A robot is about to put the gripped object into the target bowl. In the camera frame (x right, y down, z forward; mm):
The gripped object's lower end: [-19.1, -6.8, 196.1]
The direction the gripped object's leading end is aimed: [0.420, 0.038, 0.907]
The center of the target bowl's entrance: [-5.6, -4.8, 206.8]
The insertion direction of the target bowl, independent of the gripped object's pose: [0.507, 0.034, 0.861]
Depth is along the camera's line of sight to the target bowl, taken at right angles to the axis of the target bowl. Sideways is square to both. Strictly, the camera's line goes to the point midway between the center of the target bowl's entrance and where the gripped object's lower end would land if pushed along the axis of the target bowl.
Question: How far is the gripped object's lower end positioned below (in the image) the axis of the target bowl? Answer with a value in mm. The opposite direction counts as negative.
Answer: -1

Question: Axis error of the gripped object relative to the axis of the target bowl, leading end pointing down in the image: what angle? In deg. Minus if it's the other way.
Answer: 1

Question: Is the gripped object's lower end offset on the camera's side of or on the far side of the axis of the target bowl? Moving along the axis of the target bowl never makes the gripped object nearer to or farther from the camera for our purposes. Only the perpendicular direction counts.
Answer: Far side

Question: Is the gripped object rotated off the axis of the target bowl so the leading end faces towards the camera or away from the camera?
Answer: Away
